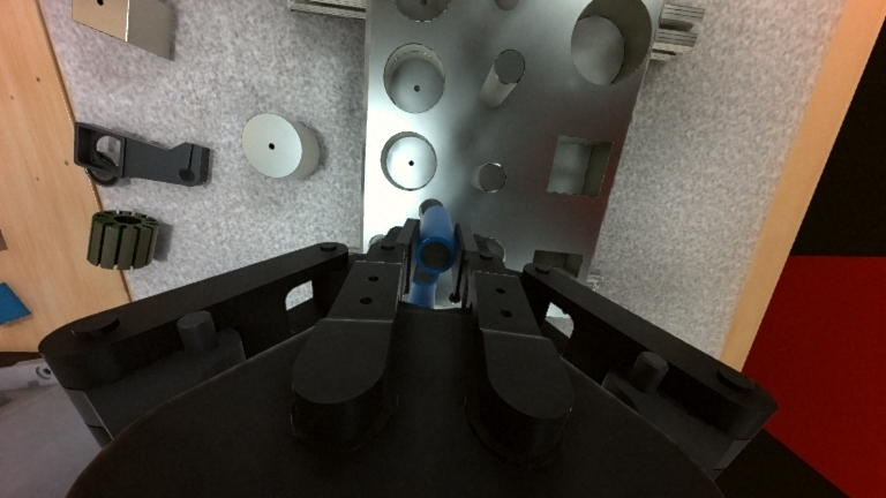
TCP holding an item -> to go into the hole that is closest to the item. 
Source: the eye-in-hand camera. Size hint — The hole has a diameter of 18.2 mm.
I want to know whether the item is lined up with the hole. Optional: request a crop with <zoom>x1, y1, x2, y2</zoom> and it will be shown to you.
<zoom>380, 160, 500, 280</zoom>
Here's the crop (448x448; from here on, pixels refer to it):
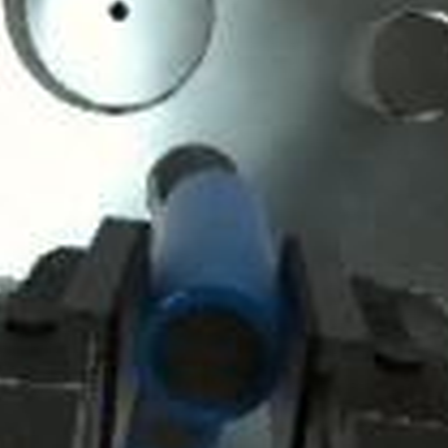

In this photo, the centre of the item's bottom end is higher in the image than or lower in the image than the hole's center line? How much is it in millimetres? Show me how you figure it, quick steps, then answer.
Leading end at (214, 218), hole at (194, 193)
Gap along the axis ≈ 18.7 mm
Pushed straight in, it lands at (216, 203)
Its miss has a component of 10.3 px toward the bottom of the picture
Scale that way ≈ 5.1 px/mm
Offset = 10.3 / 5.1 = 2.0 mm
Final answer: 2.0 mm lower

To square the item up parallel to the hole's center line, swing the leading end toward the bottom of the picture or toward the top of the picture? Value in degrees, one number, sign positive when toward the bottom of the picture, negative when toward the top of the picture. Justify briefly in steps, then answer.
Leading end at (214, 218)
50 mm back along its center line: (211, 317)
If it were straight, that would be at (207, 280)
The difference has a component of 37.9 px toward the bottom of the picture
At about 7.5 px/mm, that's 37.9 / 7.5 = 5.1 mm
Its tail end leans asin(5.1 / 50) = 6° that way, so its leading end points toward the top of the picture
Final answer: 6

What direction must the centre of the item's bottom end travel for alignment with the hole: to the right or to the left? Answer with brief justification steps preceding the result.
Leading end at (214, 218), hole at (194, 193)
Gap along the axis ≈ 18.7 mm
Pushed straight in, it lands at (216, 203)
Its miss has a component of 21.9 px to the right
Scale that way ≈ 5.11 px/mm
Offset = 21.9 / 5.11 = 4.3 mm
Final answer: left

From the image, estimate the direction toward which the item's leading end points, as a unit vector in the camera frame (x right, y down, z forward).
[-0.01, -0.36, 0.93]

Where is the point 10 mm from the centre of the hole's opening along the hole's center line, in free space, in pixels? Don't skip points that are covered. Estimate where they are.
(192, 200)

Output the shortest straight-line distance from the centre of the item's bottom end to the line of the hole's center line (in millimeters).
4.7

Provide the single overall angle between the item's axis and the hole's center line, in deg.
6
